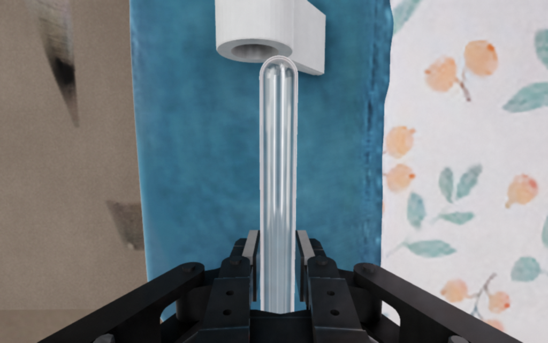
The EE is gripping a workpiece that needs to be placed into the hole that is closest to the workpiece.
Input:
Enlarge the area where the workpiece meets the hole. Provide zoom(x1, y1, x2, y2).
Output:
zoom(160, 0, 390, 230)
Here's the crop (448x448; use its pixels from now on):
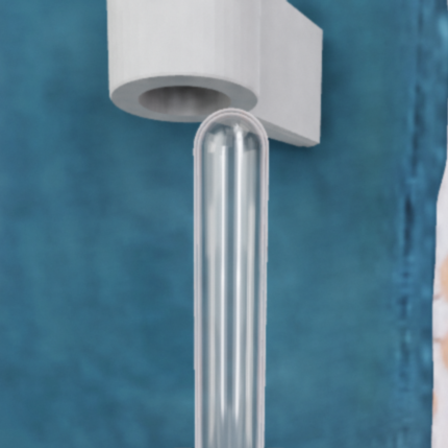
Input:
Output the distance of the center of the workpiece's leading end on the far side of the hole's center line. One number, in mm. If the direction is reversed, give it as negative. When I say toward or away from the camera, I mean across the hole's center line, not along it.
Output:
-2
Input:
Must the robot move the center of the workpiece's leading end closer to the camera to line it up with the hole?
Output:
no
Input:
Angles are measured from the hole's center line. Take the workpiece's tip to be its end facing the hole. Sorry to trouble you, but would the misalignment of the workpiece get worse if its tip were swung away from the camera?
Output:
No
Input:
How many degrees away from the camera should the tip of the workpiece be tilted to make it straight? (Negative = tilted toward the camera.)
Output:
2°
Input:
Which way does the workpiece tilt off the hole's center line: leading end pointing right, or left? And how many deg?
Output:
0°
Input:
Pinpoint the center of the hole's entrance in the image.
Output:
x=185, y=102
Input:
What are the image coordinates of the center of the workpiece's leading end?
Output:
x=231, y=109
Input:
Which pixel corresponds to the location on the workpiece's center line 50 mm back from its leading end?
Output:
x=230, y=302
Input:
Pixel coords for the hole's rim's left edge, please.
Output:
x=138, y=101
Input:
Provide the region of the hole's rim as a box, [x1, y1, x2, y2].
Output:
[138, 85, 231, 115]
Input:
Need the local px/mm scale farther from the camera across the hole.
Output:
1.2
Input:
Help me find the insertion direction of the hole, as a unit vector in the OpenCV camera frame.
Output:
[0.00, -0.99, -0.13]
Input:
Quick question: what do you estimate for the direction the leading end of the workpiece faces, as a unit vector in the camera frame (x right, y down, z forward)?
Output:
[0.00, -0.99, -0.16]
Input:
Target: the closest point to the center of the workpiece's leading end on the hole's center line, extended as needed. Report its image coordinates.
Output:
x=185, y=111
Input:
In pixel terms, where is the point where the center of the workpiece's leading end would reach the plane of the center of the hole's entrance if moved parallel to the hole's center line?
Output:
x=231, y=99
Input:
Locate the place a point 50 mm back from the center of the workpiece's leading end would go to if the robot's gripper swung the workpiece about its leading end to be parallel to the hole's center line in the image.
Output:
x=230, y=303
